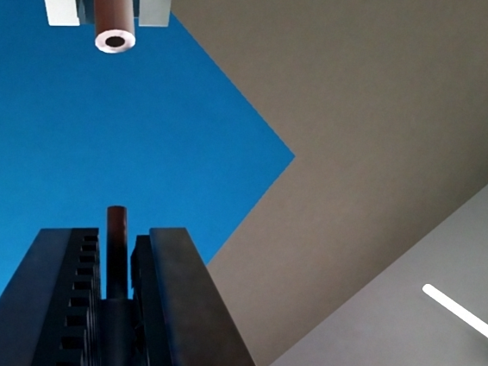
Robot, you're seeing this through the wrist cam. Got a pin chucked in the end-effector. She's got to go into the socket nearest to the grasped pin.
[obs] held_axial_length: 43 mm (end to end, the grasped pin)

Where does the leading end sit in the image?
(116, 206)
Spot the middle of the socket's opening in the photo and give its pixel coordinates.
(115, 41)
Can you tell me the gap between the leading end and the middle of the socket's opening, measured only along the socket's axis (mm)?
27.4 mm
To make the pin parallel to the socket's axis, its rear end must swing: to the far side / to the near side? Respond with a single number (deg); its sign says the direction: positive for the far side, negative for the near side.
4
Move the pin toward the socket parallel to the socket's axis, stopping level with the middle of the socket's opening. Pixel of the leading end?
(115, 30)
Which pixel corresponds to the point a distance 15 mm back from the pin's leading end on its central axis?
(117, 302)
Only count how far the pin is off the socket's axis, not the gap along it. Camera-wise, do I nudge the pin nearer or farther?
farther
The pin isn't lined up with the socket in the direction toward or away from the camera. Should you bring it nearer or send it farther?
Farther
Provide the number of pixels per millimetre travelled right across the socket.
6.2
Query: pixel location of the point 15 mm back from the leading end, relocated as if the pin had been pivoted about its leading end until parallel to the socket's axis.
(117, 302)
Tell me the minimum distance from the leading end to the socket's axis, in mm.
2.6 mm
